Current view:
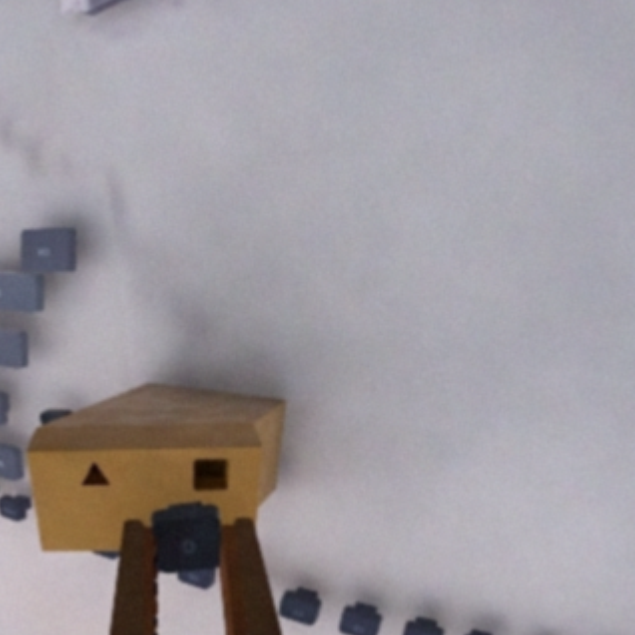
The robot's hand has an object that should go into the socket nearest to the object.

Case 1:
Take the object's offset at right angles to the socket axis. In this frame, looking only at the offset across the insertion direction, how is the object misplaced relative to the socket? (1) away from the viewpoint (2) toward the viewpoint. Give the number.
1
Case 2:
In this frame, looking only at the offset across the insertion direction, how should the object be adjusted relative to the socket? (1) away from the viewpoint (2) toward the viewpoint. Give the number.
2
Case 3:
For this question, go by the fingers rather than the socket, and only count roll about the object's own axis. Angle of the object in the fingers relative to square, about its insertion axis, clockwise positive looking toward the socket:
-7°
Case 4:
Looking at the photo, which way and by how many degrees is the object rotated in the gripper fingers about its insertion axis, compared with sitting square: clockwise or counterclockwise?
counterclockwise, 7°
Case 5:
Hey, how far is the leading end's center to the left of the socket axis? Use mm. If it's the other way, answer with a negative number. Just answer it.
7.8
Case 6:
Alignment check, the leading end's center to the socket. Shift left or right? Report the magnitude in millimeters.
Right, 7.8 mm
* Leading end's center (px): [186, 517]
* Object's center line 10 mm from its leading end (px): [188, 541]
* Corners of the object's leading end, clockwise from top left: [166, 505], [202, 501], [205, 529], [171, 533]
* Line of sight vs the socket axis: 30°
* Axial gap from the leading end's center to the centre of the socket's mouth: 17.3 mm
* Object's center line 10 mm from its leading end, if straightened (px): [188, 541]
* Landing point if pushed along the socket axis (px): [182, 482]
